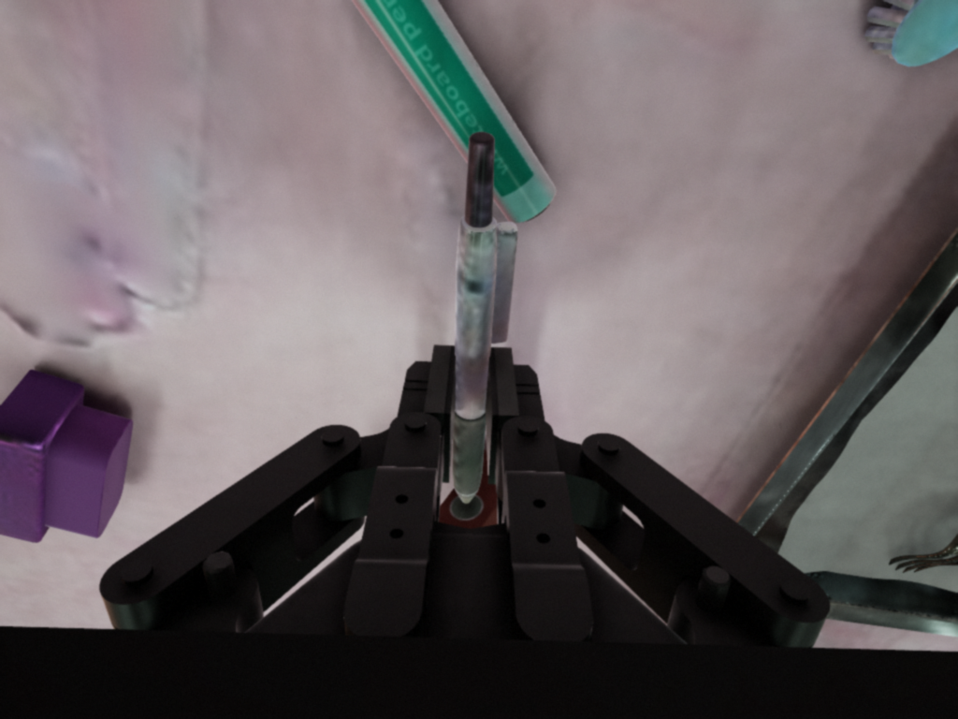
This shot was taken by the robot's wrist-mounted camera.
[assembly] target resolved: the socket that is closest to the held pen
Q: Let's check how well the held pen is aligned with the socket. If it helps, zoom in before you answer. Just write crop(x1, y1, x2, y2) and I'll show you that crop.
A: crop(400, 400, 540, 540)
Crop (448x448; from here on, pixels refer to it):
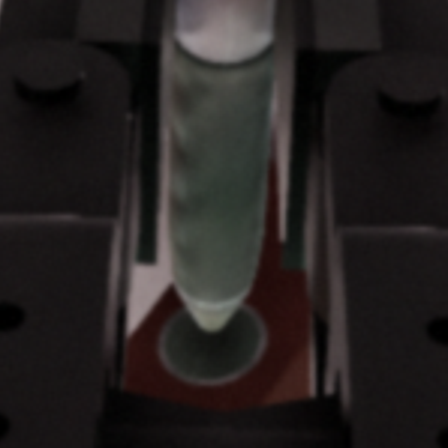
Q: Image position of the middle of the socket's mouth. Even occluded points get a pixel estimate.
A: (212, 340)
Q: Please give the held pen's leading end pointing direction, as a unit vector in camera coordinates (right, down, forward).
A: [-0.04, 0.69, 0.72]
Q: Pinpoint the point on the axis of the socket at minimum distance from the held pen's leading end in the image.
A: (207, 316)
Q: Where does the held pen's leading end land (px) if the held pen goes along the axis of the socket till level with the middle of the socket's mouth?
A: (216, 344)
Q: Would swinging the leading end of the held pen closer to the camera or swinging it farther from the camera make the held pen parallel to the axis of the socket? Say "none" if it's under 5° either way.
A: closer
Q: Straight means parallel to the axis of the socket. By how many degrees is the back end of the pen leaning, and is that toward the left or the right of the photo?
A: 7.5°, toward the right.
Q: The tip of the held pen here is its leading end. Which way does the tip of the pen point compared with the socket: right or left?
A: Left
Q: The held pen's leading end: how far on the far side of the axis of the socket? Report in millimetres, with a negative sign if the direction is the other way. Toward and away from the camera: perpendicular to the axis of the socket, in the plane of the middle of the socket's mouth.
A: -0.7
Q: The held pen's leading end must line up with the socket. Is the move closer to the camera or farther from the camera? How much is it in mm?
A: 0.7 mm farther
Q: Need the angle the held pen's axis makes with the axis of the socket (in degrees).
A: 11.4
